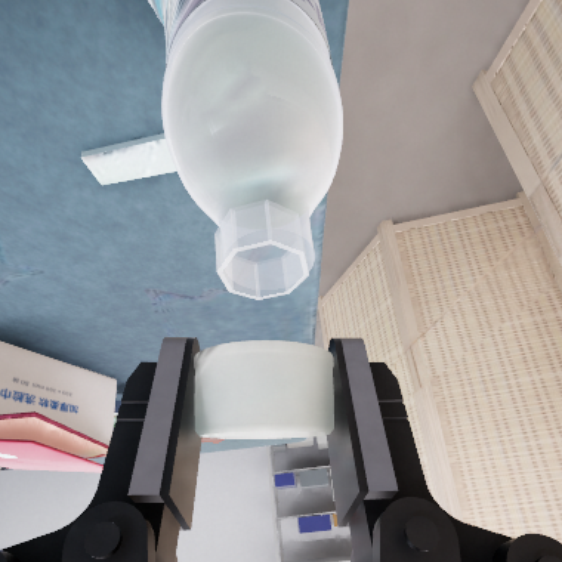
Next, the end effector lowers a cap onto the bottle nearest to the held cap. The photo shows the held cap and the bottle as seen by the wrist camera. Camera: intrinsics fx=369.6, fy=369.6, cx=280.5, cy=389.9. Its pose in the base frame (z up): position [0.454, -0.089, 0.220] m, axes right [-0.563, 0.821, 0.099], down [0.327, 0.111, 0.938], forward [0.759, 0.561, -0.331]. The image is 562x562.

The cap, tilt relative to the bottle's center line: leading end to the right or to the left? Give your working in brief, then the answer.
Leading end at (264, 361)
10 mm back along its center line: (264, 404)
If it were straight, that would be at (268, 402)
The difference has a component of 3.6 px to the left
At about 4.47 px/mm, that's 3.6 / 4.47 = 0.8 mm
Its tail end leans asin(0.8 / 10) = 5° that way, so its leading end points to the right
Answer: Right
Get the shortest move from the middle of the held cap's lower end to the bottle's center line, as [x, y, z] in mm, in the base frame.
[6.4, 7.1, 0.0]
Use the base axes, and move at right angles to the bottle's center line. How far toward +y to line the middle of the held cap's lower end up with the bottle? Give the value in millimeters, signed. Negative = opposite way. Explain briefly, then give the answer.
Move to the right ≈ 2.2 mm, along [-0.57, 0.82, 0.00]
Move further from the camera ≈ 9.3 mm, along [0.82, 0.57, 0.00]
y: 2.2 × 0.82 + 9.3 × 0.57 = 7.1 mm
Answer: 7.1
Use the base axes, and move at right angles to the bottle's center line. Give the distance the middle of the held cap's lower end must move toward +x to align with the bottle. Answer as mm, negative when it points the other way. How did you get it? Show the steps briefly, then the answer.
Move to the right ≈ 2.2 mm, along [-0.57, 0.82, 0.00]
Move further from the camera ≈ 9.3 mm, along [0.82, 0.57, 0.00]
x: 2.2 × -0.57 + 9.3 × 0.82 = 6.4 mm
Answer: 6.4
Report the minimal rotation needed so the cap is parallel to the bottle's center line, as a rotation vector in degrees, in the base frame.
[2, -10, 0]
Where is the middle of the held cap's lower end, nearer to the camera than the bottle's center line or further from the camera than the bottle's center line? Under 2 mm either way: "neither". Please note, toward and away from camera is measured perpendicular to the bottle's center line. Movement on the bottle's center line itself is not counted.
Nearer
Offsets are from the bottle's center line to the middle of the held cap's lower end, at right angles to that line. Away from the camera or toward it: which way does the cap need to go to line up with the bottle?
away
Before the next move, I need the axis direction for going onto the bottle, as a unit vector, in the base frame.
[0.00, 0.00, -1.00]
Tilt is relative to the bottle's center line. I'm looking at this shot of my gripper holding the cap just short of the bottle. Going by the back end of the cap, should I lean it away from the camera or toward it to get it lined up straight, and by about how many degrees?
Toward the camera, 9°
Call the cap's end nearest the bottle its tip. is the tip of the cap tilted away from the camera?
no
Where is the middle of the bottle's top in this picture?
(264, 273)
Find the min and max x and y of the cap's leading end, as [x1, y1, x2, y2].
[194, 340, 333, 376]
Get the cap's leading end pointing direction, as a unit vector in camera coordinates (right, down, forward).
[-0.02, -0.98, 0.18]
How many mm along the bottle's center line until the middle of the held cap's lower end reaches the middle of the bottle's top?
31.2 mm
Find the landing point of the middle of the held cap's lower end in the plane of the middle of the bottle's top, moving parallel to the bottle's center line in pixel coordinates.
(254, 251)
